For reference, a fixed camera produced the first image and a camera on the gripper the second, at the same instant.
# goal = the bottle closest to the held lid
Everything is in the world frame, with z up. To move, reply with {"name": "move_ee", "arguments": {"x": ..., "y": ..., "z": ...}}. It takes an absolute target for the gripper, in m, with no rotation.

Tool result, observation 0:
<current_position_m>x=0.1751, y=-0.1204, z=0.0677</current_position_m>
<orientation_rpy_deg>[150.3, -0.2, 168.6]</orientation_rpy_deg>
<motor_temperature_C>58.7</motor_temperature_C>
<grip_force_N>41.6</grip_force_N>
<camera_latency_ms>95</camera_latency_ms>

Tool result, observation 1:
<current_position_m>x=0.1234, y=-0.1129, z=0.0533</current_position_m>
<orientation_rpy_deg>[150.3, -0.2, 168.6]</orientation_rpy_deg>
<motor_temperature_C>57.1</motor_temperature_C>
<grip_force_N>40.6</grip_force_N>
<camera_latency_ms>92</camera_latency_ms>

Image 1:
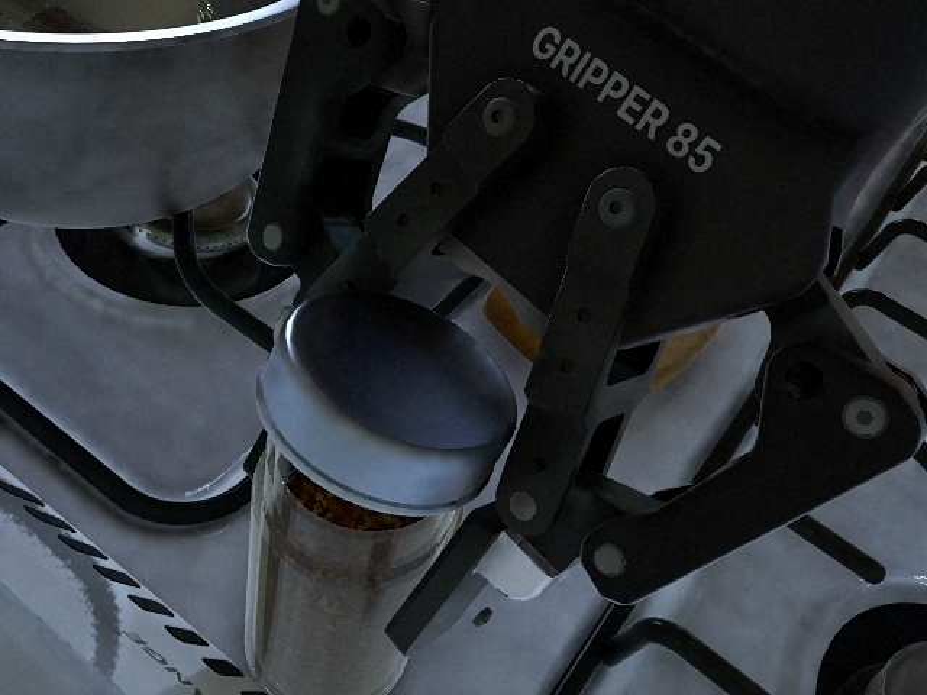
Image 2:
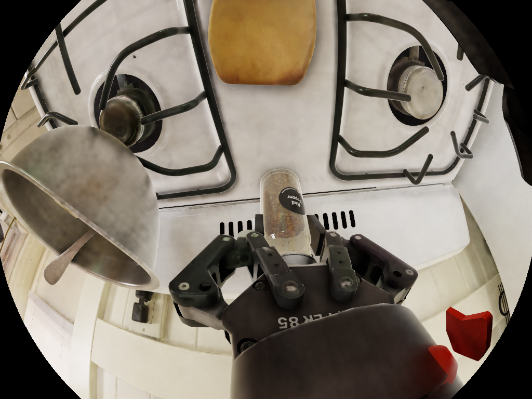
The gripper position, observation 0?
x=0.1751, y=-0.1204, z=0.0677

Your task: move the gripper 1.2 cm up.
{"name": "move_ee", "arguments": {"x": 0.1234, "y": -0.1129, "z": 0.0653}}
